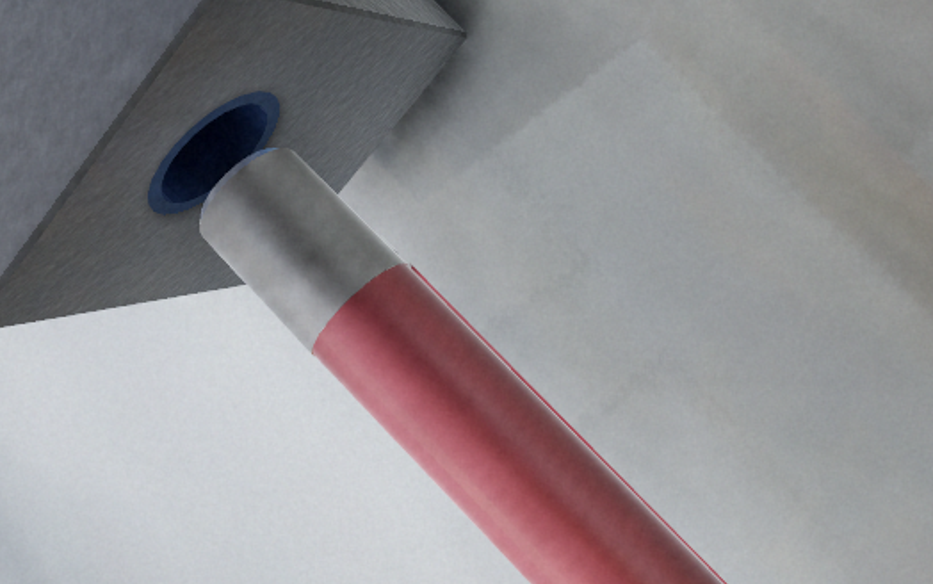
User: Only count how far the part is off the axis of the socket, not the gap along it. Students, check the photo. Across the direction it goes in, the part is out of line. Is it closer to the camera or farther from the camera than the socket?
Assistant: Closer
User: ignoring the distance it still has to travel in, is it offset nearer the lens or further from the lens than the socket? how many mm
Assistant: nearer the lens, 3 mm
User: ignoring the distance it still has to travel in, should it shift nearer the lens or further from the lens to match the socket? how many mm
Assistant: further from the lens, 3 mm
